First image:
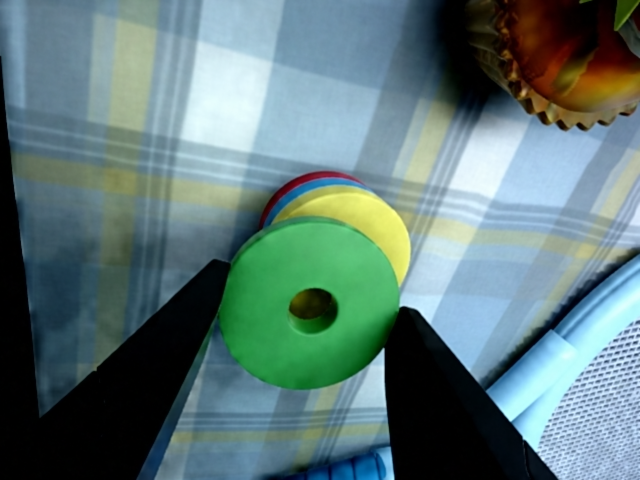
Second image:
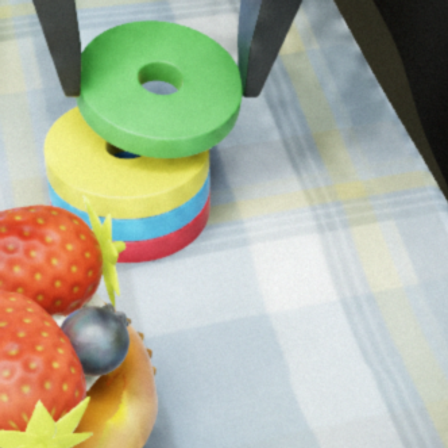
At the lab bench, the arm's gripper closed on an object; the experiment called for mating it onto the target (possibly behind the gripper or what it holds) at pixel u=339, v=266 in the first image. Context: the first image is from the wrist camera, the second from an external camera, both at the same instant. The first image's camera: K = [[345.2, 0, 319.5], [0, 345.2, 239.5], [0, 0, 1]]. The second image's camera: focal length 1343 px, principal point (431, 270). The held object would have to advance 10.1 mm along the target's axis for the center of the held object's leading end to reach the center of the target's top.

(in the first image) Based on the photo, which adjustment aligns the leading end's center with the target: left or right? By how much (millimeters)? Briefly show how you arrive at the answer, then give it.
Leading end at (308, 298), target at (339, 266)
Gap along the axis ≈ 10.1 mm
Pushed straight on, it lands at (302, 277)
Its miss has a component of 38.9 px left
Scale that way ≈ 3.48 px/mm
Offset = 38.9 / 3.48 = 11.2 mm
Final answer: Right, 11.2 mm
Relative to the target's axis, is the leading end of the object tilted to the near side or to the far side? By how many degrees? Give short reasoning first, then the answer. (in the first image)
If it were straight, the object would be seen about 36° from end-on
It's seen about 26° from end-on
Its back end leans 36 - 26 = 10° to the near side, so its leading end points to the far side
Final answer: Far side, 10°
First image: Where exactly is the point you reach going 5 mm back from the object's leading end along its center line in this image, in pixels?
(311, 306)
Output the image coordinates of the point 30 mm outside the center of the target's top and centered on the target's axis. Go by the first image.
(375, 336)
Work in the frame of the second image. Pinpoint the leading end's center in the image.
(158, 97)
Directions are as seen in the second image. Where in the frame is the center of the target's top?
(127, 143)
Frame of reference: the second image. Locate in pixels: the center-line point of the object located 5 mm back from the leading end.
(160, 85)
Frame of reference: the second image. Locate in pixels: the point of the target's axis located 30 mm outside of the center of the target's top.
(122, 52)
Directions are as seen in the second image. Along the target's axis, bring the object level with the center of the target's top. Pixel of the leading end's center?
(159, 127)
